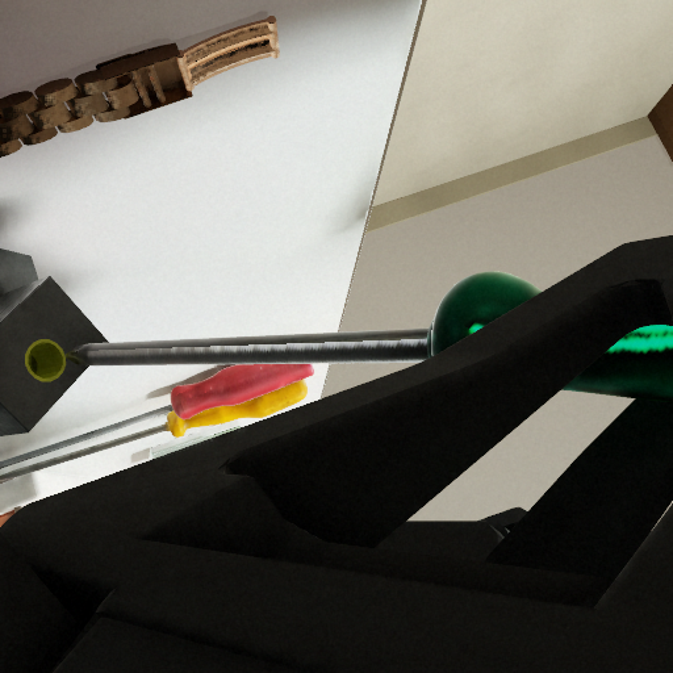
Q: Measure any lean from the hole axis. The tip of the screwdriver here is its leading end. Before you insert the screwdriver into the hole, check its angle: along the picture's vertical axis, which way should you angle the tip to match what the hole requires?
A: Down

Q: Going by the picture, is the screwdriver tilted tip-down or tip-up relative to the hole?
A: tip-up

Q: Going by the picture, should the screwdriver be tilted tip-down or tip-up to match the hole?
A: tip-down

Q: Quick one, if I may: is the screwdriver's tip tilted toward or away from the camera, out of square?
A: Away

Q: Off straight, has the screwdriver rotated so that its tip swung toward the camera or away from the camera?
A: Away from the camera

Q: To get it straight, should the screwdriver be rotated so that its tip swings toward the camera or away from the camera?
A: Toward the camera
